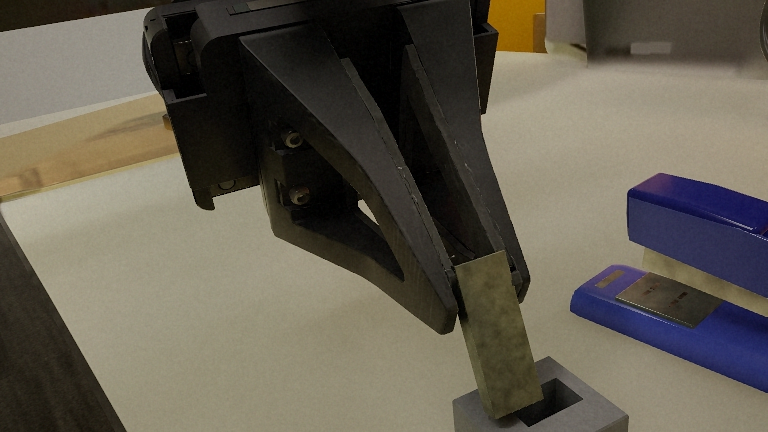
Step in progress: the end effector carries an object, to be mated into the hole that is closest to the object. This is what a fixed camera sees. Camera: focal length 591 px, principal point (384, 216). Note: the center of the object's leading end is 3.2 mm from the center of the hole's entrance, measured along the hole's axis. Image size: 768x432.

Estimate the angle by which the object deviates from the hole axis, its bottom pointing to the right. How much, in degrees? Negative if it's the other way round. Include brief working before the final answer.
Bottom at (514, 405)
30 mm back along its center line: (479, 275)
If it were straight, that would be at (510, 287)
The difference has a component of 33.2 px to the left
At about 4.89 px/mm, that's 33.2 / 4.89 = 6.8 mm
Its rear end leans asin(6.8 / 30) = 13° that way, so its bottom points to the right
Answer: 13

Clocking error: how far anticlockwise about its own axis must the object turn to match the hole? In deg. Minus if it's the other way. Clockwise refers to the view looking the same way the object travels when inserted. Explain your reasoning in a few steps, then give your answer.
Across its bottom, its midline runs from (489, 415) to (537, 395)
Matched to the hole, that would run from (491, 416) to (536, 394)
So it's rolled about 6° clockwise
Answer: 6

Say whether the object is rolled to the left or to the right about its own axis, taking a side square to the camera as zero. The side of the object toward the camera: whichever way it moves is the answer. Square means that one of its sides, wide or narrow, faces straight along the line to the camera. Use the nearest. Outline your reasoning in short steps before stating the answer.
Across its bottom, its midline runs from (489, 415) to (537, 395)
Square to the camera, that would run from (486, 411) to (541, 399)
So it's rolled about 24° to the right
Answer: Right

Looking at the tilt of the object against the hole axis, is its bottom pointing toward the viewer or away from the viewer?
Toward

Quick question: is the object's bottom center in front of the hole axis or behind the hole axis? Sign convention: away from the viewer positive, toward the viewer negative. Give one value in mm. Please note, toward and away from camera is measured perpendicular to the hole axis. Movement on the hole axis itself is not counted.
-5.5

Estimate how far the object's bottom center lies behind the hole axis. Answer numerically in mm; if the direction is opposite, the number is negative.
-5.5
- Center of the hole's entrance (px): (543, 401)
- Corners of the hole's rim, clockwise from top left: (502, 403), (556, 377), (584, 399), (528, 427)
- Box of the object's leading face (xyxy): [484, 392, 544, 419]
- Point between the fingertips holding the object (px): (482, 302)
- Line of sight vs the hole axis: 49 degrees
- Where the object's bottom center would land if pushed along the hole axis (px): (514, 416)
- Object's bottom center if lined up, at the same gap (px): (542, 390)
